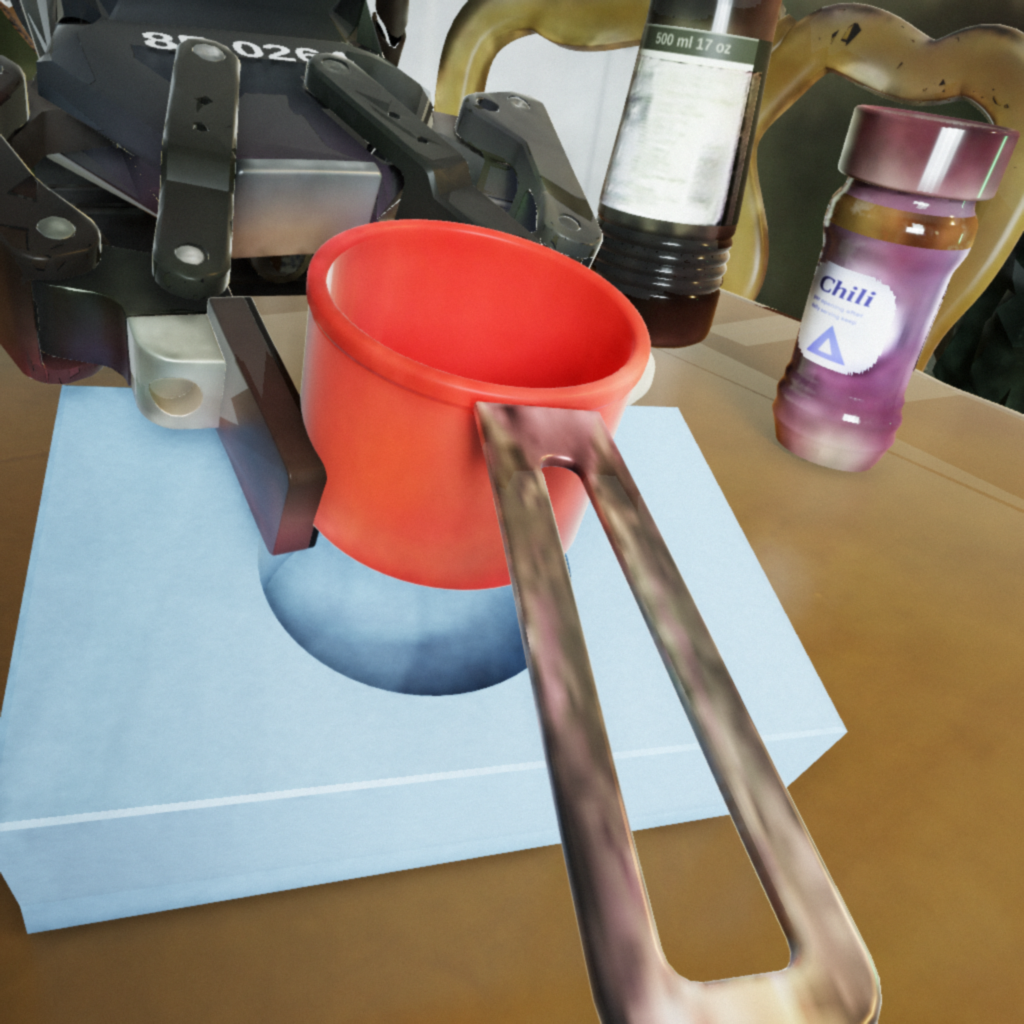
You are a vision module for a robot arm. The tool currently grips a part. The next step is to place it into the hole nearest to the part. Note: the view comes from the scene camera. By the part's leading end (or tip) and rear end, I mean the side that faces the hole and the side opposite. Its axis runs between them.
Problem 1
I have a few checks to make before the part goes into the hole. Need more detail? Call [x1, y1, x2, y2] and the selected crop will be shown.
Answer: [80, 180, 710, 810]
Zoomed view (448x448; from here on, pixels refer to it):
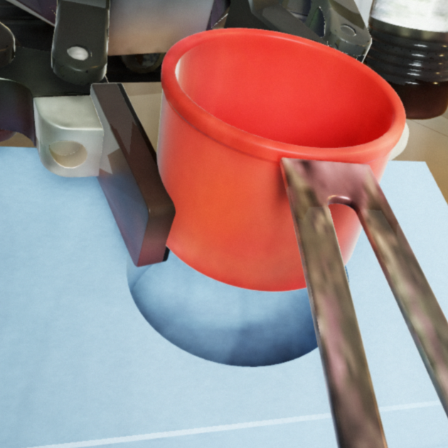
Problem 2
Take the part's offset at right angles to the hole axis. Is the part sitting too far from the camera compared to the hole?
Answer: Yes
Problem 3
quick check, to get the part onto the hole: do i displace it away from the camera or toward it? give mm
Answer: toward the camera, 8.0 mm
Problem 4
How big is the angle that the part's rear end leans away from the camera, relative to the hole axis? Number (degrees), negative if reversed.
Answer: +6
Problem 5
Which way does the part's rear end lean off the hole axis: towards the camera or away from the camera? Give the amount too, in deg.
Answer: Away, 6°
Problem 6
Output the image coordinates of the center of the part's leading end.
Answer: (256, 217)
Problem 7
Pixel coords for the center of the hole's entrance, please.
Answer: (242, 267)
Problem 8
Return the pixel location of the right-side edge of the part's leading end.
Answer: (354, 241)
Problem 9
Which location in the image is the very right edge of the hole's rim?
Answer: (349, 294)
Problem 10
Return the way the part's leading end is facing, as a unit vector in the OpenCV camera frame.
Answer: [-0.23, 0.74, 0.64]
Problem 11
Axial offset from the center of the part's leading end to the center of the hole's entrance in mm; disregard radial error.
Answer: 9.9 mm
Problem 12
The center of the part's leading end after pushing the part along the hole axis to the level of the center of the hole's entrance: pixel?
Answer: (249, 244)
